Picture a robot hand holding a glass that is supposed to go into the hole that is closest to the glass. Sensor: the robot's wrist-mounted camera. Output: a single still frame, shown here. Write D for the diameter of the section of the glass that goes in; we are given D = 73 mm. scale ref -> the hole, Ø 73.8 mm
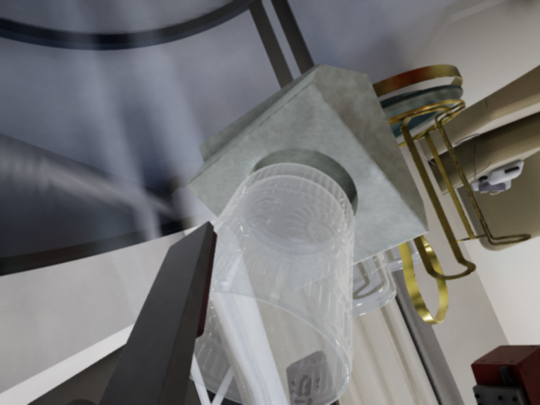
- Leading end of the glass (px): x=293, y=212
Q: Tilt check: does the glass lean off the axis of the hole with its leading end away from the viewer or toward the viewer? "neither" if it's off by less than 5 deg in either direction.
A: neither
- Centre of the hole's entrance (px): x=299, y=199
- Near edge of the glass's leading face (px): x=308, y=164
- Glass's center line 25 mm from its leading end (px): x=284, y=239
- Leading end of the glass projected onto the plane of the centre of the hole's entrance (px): x=299, y=193
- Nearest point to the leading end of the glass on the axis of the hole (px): x=293, y=218
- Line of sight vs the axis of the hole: 34.6 deg
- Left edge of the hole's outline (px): x=246, y=183
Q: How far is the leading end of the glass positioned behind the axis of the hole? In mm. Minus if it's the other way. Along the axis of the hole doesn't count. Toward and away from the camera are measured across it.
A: -4.6
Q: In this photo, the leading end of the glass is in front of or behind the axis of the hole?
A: In front
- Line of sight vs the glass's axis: 38.0 deg
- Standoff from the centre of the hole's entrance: 20.9 mm
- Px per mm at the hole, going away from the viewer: 1.3
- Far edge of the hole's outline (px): x=286, y=240
